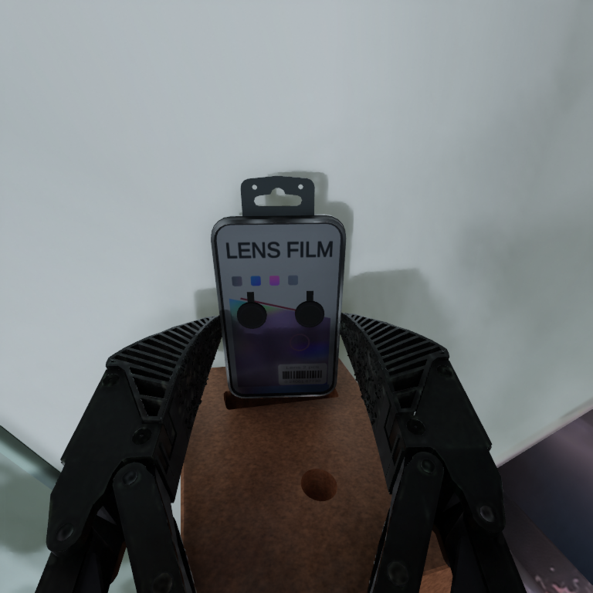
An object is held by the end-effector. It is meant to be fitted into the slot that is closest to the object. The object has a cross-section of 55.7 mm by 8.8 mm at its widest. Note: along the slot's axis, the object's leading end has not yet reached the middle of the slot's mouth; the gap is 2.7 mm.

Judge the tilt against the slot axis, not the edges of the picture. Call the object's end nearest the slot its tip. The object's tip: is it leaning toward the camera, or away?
away

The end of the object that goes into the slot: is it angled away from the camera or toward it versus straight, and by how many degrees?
Away from the camera, 5°

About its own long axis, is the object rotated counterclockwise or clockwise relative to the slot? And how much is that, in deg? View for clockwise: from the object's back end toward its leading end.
Clockwise, 15 deg

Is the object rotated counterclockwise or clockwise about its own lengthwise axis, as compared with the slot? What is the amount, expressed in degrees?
Clockwise, 15 deg

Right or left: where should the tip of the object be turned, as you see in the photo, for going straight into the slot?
left

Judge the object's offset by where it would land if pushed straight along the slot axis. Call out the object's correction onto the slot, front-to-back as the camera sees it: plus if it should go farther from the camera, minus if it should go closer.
+2.5 mm

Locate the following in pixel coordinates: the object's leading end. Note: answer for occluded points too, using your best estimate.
[282, 393]

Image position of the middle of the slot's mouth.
[282, 394]

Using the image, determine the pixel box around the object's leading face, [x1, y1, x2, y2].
[237, 386, 327, 400]

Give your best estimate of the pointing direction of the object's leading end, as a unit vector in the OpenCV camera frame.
[0.00, 0.89, 0.45]

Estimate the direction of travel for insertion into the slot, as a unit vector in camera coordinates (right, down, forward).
[-0.11, 0.92, 0.37]

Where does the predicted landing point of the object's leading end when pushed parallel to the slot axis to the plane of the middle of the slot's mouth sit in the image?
[282, 397]
